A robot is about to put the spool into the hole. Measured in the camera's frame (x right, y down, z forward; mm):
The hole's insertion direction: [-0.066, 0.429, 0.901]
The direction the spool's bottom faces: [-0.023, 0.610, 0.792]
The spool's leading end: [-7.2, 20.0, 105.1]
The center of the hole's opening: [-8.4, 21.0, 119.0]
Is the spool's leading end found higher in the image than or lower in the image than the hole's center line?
Lower

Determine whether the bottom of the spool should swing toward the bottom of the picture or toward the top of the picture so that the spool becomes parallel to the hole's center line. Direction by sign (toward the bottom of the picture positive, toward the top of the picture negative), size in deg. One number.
-12

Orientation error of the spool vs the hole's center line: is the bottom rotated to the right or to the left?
Right
